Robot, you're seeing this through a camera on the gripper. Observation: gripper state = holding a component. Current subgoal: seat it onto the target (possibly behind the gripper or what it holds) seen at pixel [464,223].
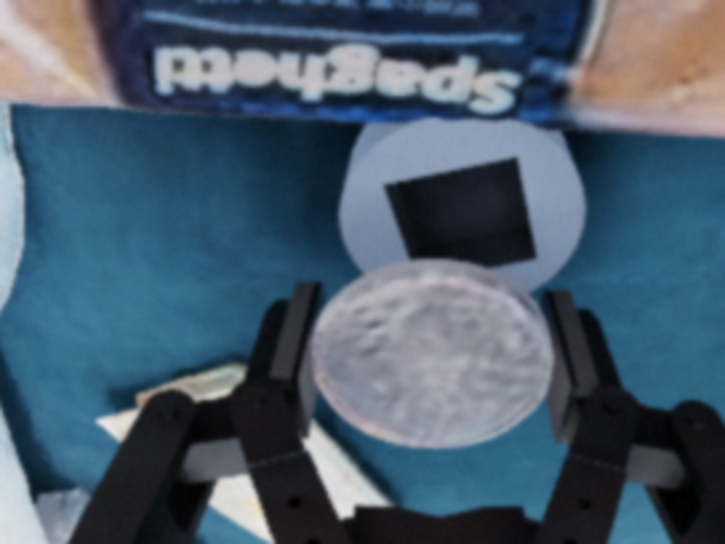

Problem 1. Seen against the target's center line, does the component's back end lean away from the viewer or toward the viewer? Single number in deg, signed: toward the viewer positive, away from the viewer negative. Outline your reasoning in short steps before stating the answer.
Leading end at [431, 356]
10 mm back along its center line: [432, 383]
If it were straight, that would be at [432, 387]
The difference has a component of 3.3 px toward the viewer
At about 2.42 px/mm, that's 3.3 / 2.42 = 1.4 mm
Its back end leans asin(1.4 / 10) = 8° that way, so its leading end points away from the viewer
Final answer: 8
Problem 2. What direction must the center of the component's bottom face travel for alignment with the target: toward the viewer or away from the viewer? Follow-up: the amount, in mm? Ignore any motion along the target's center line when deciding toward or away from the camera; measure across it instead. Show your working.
Leading end at [431, 356], target at [464, 223]
Gap along the axis ≈ 12.9 mm
Pushed straight on, it lands at [430, 320]
Its miss has a component of 94.2 px away from the viewer
Scale that way ≈ 2.88 px/mm
Offset = 94.2 / 2.88 = 32.7 mm
Final answer: Toward, 32.7 mm
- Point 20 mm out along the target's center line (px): [469, 281]
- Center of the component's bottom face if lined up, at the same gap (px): [467, 259]
